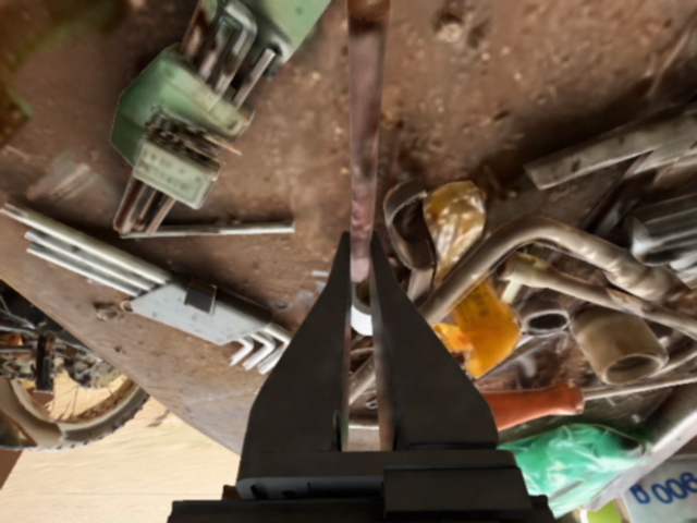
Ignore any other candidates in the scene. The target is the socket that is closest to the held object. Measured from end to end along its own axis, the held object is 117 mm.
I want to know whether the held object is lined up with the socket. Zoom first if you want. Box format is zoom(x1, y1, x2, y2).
zoom(320, 230, 430, 340)
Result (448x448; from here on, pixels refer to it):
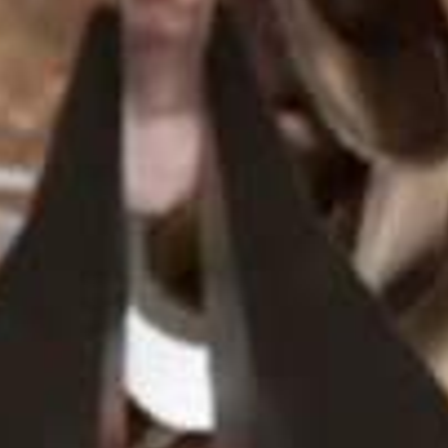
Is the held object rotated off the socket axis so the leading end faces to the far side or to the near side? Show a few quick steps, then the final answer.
If it were straight, the held object would be seen about 19° from end-on
It's seen about 23° from end-on
Its tail end leans 23 - 19 = 4° to the far side, so its leading end points to the near side
=> near side
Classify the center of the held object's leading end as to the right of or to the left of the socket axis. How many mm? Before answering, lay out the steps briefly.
Leading end at [158, 187], socket at [216, 247]
Gap along the axis ≈ 4.8 mm
Pushed straight in, it lands at [157, 202]
Its miss has a component of 63.1 px left
Scale that way ≈ 9.21 px/mm
Offset = 63.1 / 9.21 = 6.9 mm
=> 6.9 mm left
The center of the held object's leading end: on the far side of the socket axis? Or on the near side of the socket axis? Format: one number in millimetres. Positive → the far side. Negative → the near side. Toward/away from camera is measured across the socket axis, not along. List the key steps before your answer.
Leading end at [158, 187], socket at [216, 247]
Gap along the axis ≈ 4.8 mm
Pushed straight in, it lands at [157, 202]
Its miss has a component of 39.1 px to the far side
Scale that way ≈ 8.78 px/mm
Offset = 39.1 / 8.78 = 4.5 mm
=> 4.5
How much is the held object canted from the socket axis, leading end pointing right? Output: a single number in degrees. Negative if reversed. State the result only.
0
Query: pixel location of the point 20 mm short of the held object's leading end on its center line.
[160, 106]
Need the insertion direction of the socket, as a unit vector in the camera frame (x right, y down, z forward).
[0.01, 0.36, 0.93]
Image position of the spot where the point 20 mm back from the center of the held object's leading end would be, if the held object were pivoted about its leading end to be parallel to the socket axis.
[160, 120]
